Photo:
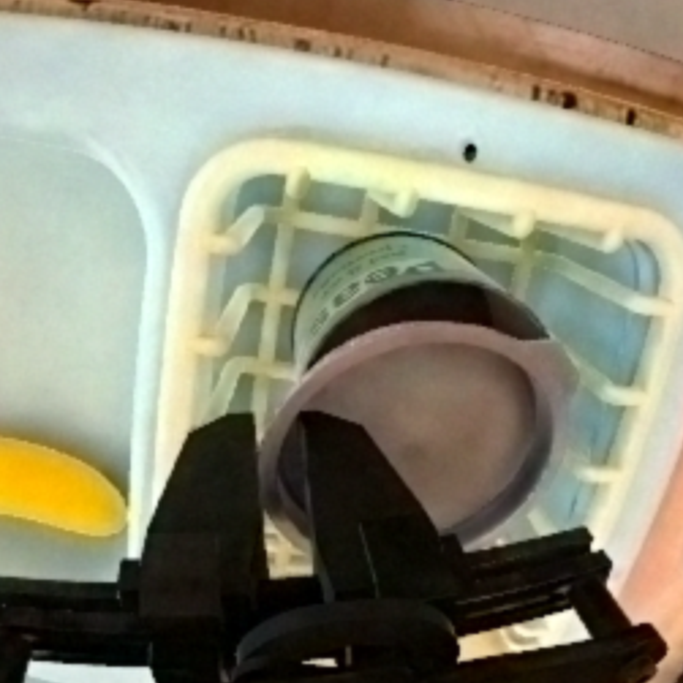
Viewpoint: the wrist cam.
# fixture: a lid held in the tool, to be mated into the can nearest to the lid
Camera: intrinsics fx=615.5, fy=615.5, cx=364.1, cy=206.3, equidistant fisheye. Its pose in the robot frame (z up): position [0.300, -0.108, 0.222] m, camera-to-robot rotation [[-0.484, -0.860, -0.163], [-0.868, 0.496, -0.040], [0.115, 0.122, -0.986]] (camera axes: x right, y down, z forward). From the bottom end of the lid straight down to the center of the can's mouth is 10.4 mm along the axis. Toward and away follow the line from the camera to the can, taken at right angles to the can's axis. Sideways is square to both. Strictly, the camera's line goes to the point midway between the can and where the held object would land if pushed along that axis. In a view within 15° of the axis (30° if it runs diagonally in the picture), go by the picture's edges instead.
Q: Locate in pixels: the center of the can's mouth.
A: [434, 408]

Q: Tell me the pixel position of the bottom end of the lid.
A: [410, 440]

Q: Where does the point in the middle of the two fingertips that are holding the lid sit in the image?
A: [280, 457]

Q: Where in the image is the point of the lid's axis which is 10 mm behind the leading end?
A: [421, 468]

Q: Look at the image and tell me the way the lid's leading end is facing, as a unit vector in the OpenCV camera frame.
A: [-0.17, -0.25, 0.95]

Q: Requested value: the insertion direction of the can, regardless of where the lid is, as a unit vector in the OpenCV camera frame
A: [-0.11, -0.12, 0.99]

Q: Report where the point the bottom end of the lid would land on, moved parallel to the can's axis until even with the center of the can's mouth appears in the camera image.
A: [401, 419]

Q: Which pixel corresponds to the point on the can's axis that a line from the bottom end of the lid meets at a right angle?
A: [444, 428]

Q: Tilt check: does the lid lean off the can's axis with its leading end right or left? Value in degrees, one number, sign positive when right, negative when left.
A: 0.0

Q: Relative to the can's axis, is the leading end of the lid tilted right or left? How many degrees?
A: 0.0 deg

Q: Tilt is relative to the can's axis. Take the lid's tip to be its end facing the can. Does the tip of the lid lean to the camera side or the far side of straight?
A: It leans to the camera side, by 8.4°.

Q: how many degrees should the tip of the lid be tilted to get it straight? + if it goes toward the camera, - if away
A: -8.4°

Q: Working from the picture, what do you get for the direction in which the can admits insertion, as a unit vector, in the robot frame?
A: [0.00, 0.00, -1.00]

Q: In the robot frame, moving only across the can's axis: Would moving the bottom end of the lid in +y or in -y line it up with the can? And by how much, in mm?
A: 7.8 mm -y

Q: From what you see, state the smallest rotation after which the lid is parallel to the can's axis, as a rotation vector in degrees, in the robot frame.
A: [1, 8, 0]

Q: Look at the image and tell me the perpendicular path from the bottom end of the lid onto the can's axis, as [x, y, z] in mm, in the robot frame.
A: [-1.7, -7.8, 0.0]
